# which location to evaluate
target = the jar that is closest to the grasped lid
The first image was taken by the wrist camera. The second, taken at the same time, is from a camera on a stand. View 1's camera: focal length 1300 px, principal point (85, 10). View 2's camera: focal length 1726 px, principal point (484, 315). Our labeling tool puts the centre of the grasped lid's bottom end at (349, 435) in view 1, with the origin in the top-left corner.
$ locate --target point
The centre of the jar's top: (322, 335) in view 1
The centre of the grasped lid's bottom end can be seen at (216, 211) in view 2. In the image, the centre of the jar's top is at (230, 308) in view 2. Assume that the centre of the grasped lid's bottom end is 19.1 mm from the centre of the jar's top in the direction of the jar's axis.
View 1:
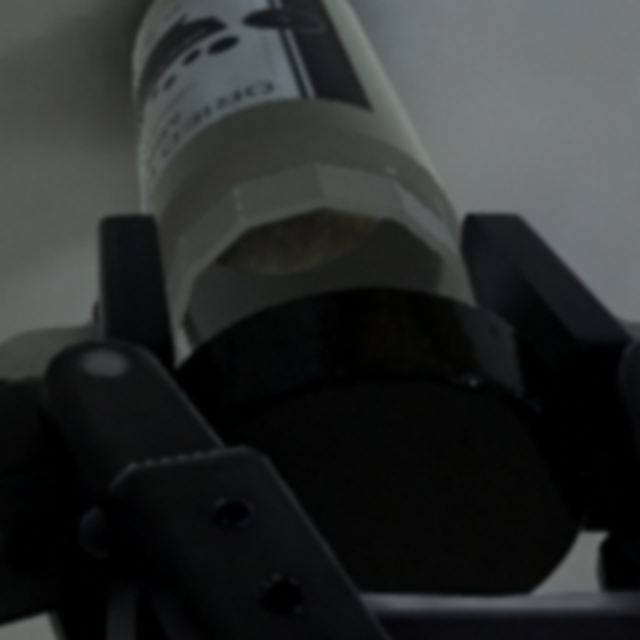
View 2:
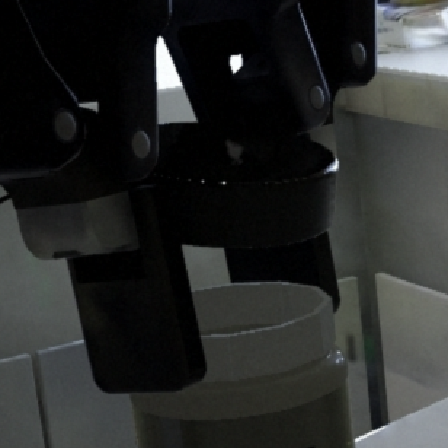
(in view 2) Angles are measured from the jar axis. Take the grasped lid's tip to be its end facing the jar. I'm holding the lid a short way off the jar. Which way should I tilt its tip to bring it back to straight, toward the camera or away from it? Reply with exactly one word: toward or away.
toward

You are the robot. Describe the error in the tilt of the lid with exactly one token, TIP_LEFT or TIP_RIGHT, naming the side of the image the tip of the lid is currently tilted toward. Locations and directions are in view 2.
TIP_LEFT

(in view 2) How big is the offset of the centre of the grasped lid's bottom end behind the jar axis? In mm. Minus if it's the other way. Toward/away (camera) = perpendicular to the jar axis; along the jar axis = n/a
+0.1
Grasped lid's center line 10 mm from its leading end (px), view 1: (367, 513)
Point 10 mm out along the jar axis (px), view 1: (336, 386)
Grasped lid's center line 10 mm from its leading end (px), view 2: (219, 160)
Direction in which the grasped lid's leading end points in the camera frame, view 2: [-0.10, 0.94, 0.34]
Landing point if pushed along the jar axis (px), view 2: (228, 308)
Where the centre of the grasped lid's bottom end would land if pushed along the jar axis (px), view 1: (321, 332)
